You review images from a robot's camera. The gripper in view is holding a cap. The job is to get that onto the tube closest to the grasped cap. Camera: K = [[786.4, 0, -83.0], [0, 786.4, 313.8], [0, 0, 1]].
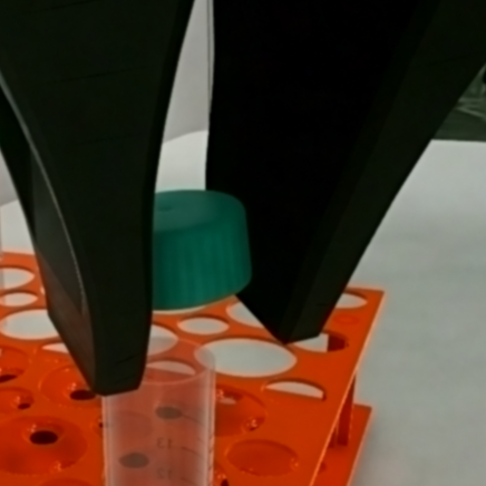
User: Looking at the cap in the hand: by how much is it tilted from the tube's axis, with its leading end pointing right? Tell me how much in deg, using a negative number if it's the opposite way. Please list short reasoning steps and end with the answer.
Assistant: Leading end at (171, 280)
10 mm back along its center line: (166, 214)
If it were straight, that would be at (172, 213)
The difference has a component of 6.0 px left
At about 7.55 px/mm, that's 6.0 / 7.55 = 0.8 mm
Its back end leans asin(0.8 / 10) = 5° that way, so its leading end points right
Answer: 5

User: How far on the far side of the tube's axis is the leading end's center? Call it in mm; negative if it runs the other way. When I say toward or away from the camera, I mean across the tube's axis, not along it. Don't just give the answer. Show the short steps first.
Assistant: Leading end at (171, 280), tube at (157, 358)
Gap along the axis ≈ 13.5 mm
Pushed straight on, it lands at (171, 364)
Its miss has a component of 5.2 px to the near side
Scale that way ≈ 2.99 px/mm
Offset = 5.2 / 2.99 = 1.7 mm
Answer: -1.7

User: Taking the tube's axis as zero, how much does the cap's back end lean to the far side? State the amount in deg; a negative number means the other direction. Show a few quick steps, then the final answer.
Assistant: If it were straight, the cap would be seen about 69° from end-on
It's seen about 67° from end-on
Its back end leans 69 - 67 = 2° to the near side, so its leading end points to the far side
Answer: -2
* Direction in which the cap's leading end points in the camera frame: [0.20, 0.90, 0.38]
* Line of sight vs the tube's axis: 63°
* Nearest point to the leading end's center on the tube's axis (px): (157, 276)
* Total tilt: 5°
